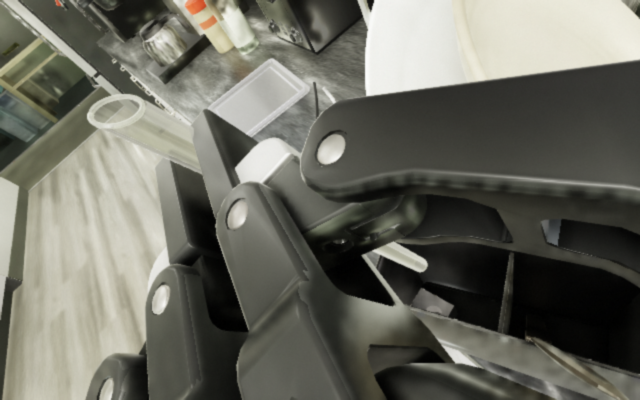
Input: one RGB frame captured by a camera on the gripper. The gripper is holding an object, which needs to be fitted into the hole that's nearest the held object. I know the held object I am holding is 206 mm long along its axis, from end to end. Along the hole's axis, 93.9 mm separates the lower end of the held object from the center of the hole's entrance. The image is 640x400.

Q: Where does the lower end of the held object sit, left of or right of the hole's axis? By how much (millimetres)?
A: 9.5 mm right
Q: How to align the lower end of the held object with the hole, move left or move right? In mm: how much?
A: 9.5 mm left
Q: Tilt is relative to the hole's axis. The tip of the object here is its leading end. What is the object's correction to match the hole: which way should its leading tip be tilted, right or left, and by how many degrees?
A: Left, 13 degrees
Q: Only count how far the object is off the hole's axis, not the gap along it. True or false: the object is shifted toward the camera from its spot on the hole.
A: False
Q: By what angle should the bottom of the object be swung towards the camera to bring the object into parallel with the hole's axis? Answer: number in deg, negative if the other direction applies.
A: +8
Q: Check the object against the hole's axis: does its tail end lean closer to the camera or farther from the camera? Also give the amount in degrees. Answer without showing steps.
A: 8 degrees closer
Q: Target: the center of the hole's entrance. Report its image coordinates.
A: (433, 313)
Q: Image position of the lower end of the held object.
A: (420, 265)
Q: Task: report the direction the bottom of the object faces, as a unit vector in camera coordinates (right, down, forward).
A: [0.57, 0.32, 0.76]
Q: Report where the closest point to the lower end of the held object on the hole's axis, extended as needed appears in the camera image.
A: (410, 275)
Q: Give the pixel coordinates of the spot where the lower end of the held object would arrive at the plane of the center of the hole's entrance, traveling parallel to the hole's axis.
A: (441, 305)
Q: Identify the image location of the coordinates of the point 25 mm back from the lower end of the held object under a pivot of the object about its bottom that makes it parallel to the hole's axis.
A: (412, 249)
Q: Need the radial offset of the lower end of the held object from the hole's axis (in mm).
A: 10.1
